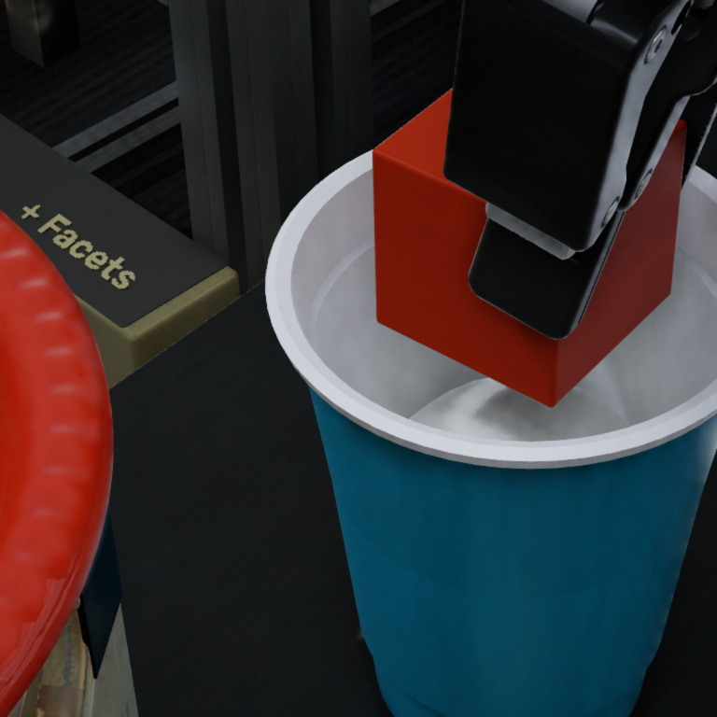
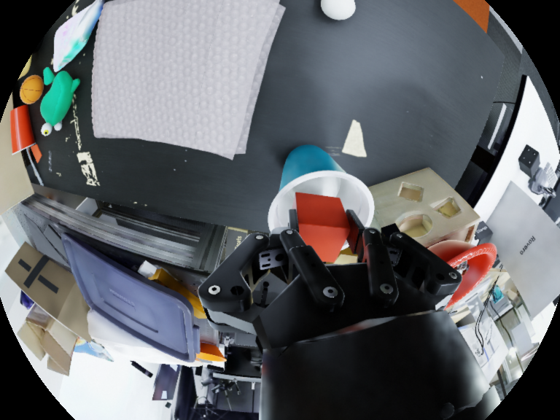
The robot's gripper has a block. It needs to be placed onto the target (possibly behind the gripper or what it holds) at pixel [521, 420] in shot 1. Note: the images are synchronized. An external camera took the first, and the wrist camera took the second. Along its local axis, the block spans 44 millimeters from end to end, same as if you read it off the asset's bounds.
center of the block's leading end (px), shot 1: (524, 308)
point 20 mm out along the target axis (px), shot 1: (524, 350)
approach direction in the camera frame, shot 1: [0.03, 0.73, 0.69]
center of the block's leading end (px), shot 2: (313, 212)
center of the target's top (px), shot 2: (316, 196)
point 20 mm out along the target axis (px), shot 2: (320, 207)
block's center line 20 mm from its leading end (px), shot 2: (315, 226)
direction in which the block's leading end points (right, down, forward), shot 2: [0.01, -0.61, 0.79]
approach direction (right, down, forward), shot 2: [-0.01, -0.60, 0.80]
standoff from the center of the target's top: 24 mm
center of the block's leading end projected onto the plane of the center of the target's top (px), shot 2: (310, 199)
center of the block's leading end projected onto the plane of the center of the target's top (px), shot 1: (521, 392)
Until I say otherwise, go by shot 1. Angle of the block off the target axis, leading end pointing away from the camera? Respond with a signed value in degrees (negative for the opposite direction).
-1
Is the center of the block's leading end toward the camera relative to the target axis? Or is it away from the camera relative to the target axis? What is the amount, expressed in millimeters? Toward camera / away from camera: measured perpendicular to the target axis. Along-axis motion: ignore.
8 mm away
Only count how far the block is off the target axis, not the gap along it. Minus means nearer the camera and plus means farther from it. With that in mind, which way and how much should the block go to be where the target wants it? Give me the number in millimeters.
-8 mm
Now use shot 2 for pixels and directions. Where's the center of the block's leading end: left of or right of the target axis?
left
